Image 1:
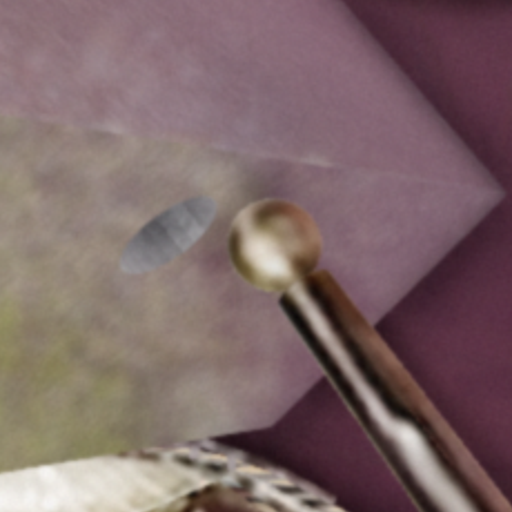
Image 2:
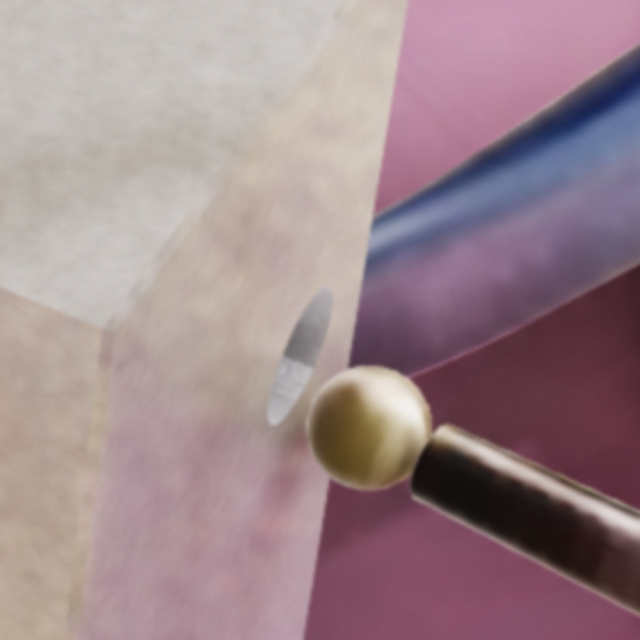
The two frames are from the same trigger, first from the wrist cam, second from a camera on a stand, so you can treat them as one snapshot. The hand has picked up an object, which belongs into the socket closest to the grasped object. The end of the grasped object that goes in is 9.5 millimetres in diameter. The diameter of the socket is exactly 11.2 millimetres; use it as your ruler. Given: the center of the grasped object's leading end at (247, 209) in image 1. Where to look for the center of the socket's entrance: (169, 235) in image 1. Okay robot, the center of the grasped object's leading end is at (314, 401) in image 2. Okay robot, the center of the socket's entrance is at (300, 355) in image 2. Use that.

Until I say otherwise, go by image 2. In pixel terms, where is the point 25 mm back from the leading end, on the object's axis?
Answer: (603, 540)

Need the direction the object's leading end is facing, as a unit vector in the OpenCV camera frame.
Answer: [-0.90, -0.42, 0.13]

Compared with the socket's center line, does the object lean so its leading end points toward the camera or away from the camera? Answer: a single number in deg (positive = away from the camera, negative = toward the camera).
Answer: +1.1

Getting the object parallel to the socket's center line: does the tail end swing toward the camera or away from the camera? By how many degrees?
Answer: Away, 1.1 degrees

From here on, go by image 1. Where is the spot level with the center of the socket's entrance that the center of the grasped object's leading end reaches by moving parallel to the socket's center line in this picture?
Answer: (247, 208)

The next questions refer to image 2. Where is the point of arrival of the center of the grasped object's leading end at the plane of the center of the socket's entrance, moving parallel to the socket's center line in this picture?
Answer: (313, 401)

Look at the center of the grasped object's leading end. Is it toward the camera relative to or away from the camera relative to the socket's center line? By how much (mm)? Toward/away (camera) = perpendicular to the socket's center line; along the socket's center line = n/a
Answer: Away, 9.7 mm

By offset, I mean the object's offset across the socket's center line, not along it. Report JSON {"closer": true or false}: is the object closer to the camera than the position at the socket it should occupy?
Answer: {"closer": false}

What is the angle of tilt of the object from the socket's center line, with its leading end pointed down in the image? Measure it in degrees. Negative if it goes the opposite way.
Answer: -3.4

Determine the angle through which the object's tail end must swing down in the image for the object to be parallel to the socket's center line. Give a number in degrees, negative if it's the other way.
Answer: -3.4

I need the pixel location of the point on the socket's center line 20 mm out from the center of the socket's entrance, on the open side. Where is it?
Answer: (543, 454)

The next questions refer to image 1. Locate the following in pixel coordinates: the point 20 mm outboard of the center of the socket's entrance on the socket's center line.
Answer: (293, 389)
